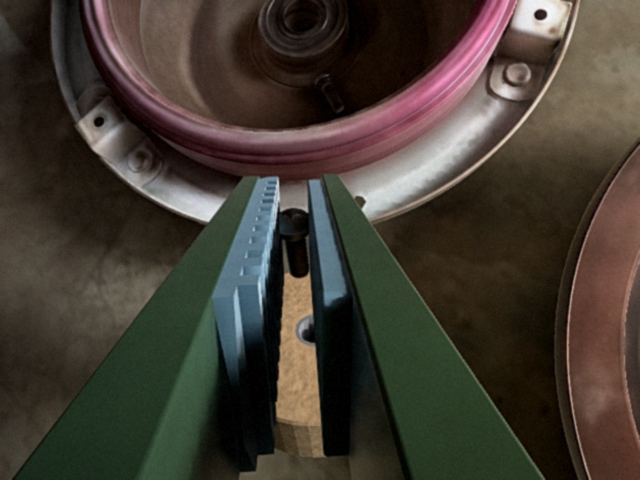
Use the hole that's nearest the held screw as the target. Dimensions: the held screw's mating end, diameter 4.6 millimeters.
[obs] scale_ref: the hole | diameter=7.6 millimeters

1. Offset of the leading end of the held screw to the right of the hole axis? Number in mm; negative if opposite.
-2.0

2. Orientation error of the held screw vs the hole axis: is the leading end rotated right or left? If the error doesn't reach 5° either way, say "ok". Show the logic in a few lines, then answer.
Leading end at (299, 272)
10 mm back along its center line: (294, 237)
If it were straight, that would be at (295, 237)
The difference has a component of 0.6 px left
At about 4.66 px/mm, that's 0.6 / 4.66 = 0.1 mm
Its tail end leans asin(0.1 / 10) = 1° that way, so its leading end points right
Answer: ok

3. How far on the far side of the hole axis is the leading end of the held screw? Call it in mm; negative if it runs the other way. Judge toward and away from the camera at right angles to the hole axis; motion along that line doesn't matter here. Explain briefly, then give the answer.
Leading end at (299, 272), hole at (315, 329)
Gap along the axis ≈ 11.0 mm
Pushed straight in, it lands at (304, 305)
Its miss has a component of 25.2 px to the far side
Scale that way ≈ 3.17 px/mm
Offset = 25.2 / 3.17 = 7.9 mm
Answer: 7.9

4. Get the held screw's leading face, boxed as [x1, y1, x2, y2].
[290, 265, 309, 279]

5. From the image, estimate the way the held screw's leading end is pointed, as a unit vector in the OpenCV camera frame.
[0.08, 0.80, 0.60]

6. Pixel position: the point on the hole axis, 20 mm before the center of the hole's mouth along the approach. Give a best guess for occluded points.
(308, 263)
